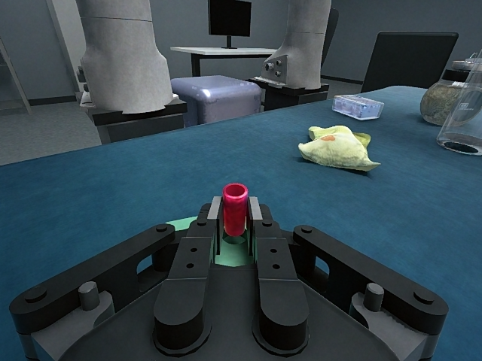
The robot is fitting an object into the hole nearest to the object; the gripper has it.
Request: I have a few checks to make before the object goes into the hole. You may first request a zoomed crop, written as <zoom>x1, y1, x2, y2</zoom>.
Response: <zoom>190, 170, 290, 270</zoom>
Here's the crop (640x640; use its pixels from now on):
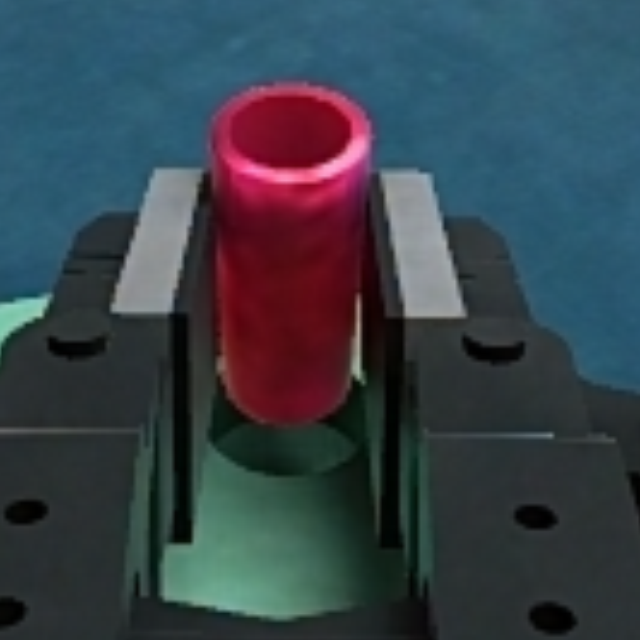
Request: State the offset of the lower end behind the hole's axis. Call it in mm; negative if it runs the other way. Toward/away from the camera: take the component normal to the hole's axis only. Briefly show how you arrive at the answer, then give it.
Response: Lower end at [287, 380], hole at [286, 410]
Gap along the axis ≈ 2.0 mm
Pushed straight in, it lands at [287, 392]
Its miss has a component of 17.9 px away from the viewer
Scale that way ≈ 6.36 px/mm
Offset = 17.9 / 6.36 = 2.8 mm
Final answer: +2.8
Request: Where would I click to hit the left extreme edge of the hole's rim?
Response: [199, 408]
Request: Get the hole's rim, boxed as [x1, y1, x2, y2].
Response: [199, 351, 373, 476]
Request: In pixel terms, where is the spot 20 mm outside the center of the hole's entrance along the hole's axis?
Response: [291, 271]
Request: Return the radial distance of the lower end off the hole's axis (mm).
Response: 2.8
